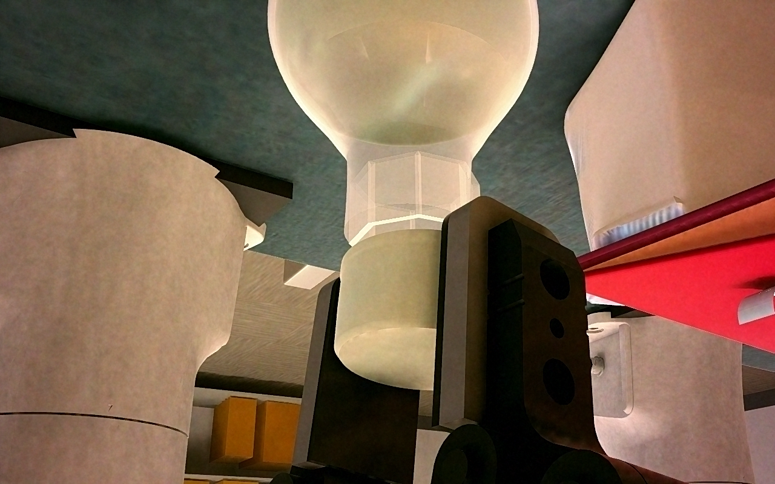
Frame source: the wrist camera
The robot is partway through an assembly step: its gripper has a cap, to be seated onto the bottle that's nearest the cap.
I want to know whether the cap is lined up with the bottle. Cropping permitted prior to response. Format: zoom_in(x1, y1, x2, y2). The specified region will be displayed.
zoom_in(270, 110, 610, 450)
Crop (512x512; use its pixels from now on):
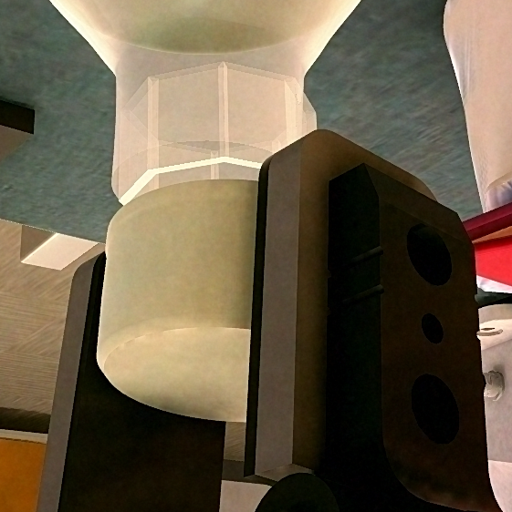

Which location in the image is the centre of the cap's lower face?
[236, 247]

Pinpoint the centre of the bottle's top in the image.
[219, 201]

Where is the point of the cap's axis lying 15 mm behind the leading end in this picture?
[230, 362]

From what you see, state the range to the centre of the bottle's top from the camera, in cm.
14.6 cm

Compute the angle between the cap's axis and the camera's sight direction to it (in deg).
61.9 degrees

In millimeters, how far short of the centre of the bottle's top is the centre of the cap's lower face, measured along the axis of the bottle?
9 mm

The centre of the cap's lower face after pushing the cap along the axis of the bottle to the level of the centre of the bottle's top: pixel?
[235, 179]

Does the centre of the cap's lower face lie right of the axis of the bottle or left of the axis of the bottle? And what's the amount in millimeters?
right, 2 mm

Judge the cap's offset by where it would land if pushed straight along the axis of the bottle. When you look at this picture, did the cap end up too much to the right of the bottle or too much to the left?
right

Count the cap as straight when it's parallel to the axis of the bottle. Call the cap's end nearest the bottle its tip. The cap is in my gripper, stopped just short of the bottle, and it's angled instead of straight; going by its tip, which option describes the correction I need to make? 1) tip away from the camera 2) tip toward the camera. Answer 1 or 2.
2

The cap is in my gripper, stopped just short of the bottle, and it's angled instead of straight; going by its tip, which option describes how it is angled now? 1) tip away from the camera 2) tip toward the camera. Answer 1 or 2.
1

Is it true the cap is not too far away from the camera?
Yes

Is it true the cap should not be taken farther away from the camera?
No

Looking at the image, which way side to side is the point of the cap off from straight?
Right

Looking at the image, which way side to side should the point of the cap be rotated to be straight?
Left

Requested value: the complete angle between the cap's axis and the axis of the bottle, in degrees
7.8 degrees
